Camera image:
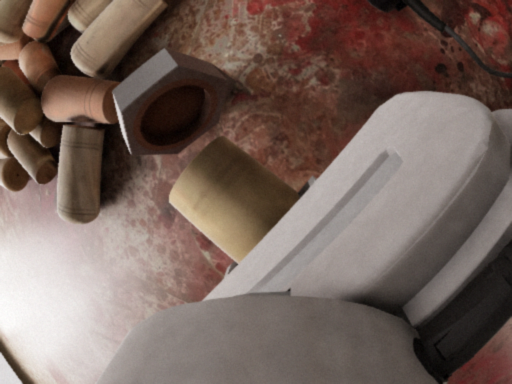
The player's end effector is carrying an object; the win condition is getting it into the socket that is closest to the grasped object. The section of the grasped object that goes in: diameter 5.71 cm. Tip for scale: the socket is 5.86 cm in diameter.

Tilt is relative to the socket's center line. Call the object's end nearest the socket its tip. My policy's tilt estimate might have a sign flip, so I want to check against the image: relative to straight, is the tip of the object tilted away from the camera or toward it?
The tip is tilted toward the camera.
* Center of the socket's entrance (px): x=177, y=117
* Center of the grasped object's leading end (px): x=196, y=169
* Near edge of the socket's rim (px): x=163, y=93
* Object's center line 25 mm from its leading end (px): x=225, y=193
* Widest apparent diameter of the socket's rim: 79 px
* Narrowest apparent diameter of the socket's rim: 50 px
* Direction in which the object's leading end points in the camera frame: [-0.77, -0.64, -0.05]
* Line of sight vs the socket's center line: 49.5 degrees
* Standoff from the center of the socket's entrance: 46 mm
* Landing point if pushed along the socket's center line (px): x=169, y=123
